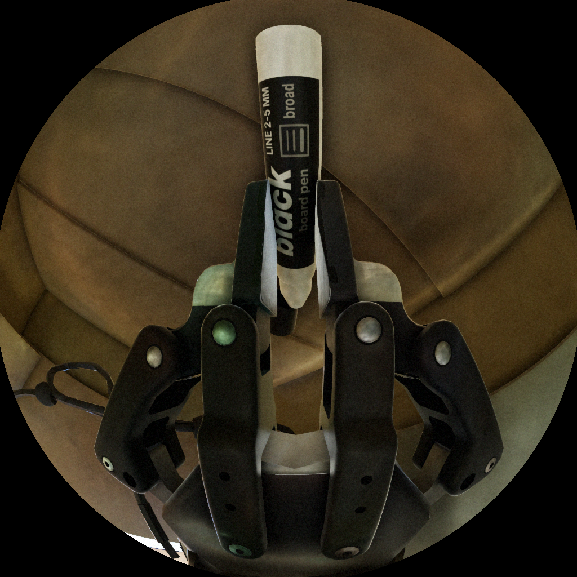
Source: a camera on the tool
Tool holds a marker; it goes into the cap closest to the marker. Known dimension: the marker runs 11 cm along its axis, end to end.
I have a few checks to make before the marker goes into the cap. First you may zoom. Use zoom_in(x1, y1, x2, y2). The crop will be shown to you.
zoom_in(230, 240, 360, 370)
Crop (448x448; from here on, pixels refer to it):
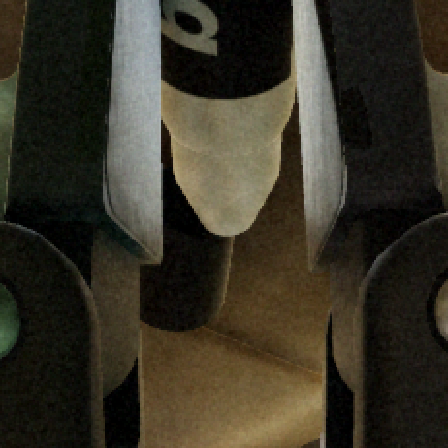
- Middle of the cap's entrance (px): [189, 199]
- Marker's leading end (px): [227, 214]
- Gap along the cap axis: 4 mm
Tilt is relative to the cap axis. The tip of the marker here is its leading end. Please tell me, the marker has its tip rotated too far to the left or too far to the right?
Too far to the right.
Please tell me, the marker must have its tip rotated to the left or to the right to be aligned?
To the left.
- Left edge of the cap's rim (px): [143, 189]
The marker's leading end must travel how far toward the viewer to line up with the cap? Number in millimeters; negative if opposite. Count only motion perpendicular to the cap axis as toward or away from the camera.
-6
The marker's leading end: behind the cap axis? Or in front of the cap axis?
In front
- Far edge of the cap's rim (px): [197, 168]
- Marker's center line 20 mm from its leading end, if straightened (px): [253, 108]
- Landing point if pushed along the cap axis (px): [222, 233]
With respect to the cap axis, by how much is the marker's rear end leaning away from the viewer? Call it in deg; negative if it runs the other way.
-3
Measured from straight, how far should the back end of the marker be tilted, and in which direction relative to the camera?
3°, away from the camera
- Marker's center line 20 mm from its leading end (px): [225, 108]
